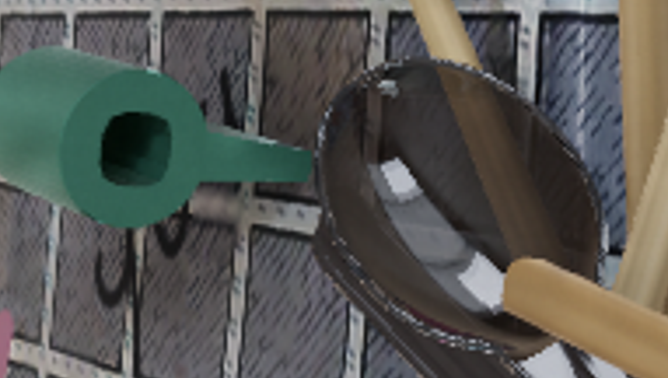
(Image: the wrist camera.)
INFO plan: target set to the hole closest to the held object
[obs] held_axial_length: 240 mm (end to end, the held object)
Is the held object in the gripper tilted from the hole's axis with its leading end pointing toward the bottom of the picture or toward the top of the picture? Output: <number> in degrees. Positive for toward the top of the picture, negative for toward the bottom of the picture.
4
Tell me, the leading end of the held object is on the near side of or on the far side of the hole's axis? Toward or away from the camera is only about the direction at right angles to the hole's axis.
Far side
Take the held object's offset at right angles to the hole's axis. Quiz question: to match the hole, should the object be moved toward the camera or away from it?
Toward it
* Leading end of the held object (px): [523, 284]
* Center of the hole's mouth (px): [136, 149]
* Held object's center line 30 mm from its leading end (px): [662, 352]
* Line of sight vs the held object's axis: 36 degrees
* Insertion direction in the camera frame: [-0.61, -0.14, 0.78]
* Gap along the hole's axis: 0.1102 m
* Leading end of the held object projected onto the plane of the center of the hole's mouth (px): [149, 154]
